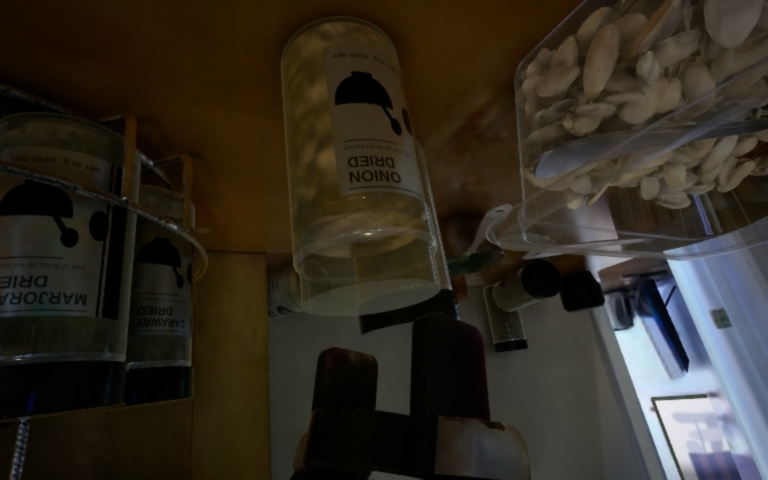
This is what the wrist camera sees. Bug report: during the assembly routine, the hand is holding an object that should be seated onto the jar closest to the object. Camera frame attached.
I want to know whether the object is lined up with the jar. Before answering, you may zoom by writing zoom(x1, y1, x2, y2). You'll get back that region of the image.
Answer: zoom(270, 170, 580, 480)
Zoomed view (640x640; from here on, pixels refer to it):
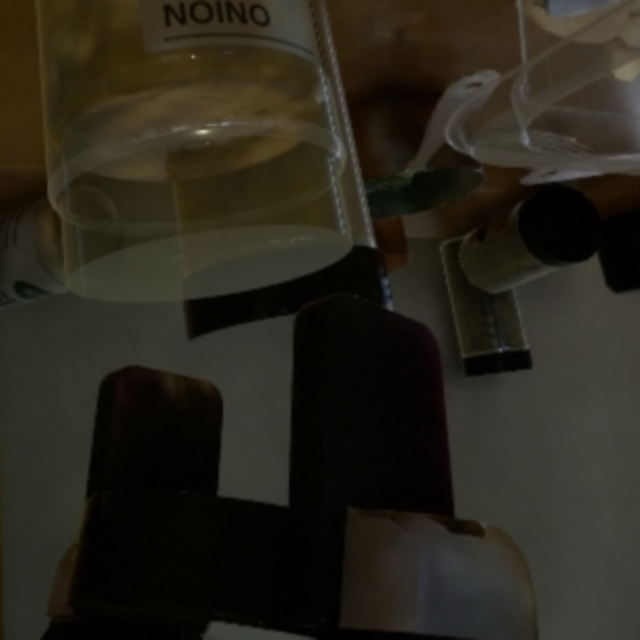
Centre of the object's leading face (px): (243, 528)
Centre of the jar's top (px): (211, 270)
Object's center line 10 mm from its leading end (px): (233, 610)
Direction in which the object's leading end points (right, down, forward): [0.14, -0.82, 0.55]
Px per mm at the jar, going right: 7.3
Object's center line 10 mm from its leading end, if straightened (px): (254, 609)
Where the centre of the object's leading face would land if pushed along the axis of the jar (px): (212, 290)

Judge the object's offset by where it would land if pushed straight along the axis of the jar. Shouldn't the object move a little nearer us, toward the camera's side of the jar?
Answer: Yes

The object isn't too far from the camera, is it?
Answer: Yes, it is.

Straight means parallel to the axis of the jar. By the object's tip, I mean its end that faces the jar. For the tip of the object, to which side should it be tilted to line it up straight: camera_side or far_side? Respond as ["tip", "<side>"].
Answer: ["tip", "camera_side"]
